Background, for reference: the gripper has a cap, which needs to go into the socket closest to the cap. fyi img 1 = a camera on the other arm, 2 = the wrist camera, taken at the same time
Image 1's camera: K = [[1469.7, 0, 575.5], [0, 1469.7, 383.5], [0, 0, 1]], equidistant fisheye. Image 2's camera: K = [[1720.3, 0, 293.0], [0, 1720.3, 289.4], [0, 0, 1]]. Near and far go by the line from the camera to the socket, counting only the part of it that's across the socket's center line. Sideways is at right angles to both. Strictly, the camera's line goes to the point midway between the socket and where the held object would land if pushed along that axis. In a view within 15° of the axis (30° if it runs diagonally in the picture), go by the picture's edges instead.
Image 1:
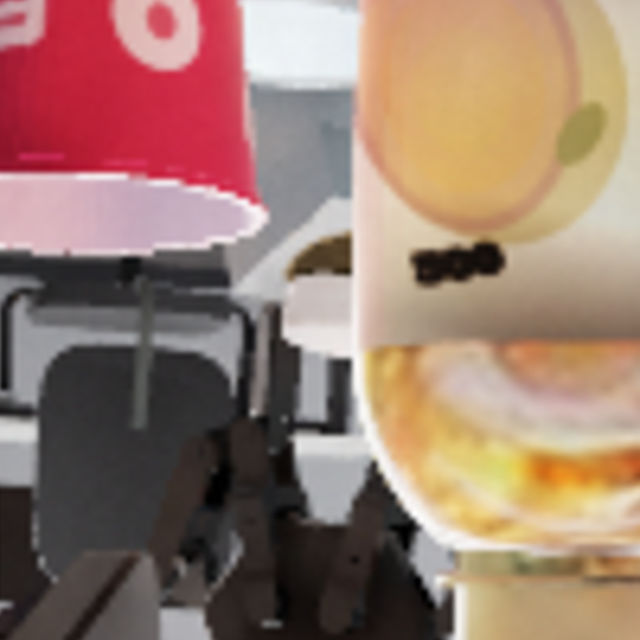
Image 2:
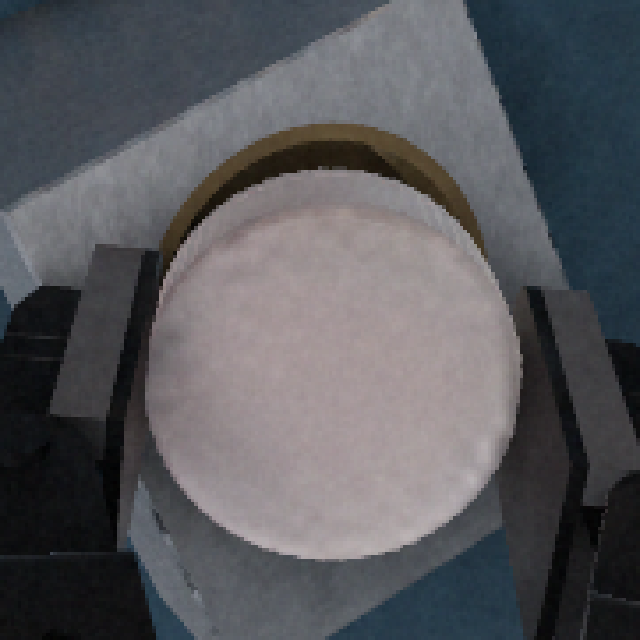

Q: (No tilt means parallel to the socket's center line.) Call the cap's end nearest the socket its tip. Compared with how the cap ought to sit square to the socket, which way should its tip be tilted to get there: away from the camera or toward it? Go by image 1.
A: Away from the camera

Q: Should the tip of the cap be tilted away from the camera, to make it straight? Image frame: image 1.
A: Yes

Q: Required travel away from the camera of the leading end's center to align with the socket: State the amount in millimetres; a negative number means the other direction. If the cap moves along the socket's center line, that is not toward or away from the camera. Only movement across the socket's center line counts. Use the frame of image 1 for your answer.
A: -1.9

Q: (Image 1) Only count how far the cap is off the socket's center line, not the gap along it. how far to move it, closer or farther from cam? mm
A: closer, 1.9 mm

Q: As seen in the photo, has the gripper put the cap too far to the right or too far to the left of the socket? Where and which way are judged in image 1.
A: It has put it too far to the left.

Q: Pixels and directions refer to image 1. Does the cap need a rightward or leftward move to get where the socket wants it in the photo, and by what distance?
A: Rightward, 3.0 mm

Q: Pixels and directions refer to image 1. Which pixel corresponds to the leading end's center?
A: (345, 293)

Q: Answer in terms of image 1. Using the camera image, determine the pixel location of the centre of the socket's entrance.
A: (348, 265)

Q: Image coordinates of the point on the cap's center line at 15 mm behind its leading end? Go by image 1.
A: (338, 336)

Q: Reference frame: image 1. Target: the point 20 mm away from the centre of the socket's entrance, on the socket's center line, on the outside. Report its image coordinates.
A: (359, 316)

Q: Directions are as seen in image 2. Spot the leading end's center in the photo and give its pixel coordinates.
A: (328, 339)

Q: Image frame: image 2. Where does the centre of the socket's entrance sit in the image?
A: (323, 311)

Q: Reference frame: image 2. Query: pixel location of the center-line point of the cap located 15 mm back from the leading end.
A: (332, 383)

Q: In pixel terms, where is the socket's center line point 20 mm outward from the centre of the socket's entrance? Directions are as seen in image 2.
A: (400, 355)

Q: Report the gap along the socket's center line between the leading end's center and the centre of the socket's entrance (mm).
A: 9.2 mm

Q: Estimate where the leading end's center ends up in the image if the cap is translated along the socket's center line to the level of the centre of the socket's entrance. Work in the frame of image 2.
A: (295, 319)

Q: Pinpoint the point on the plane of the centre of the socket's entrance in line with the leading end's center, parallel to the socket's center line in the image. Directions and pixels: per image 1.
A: (340, 270)

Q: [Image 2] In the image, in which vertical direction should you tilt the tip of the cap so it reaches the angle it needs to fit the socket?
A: Down

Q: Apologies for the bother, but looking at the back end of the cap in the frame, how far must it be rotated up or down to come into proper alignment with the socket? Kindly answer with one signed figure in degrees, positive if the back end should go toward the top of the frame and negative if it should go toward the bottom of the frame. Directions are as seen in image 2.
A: +14°

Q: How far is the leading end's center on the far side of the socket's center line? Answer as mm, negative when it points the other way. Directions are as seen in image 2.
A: -2.6

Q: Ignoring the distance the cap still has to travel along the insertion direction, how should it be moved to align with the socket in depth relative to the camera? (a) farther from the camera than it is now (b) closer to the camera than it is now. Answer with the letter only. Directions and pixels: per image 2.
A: a
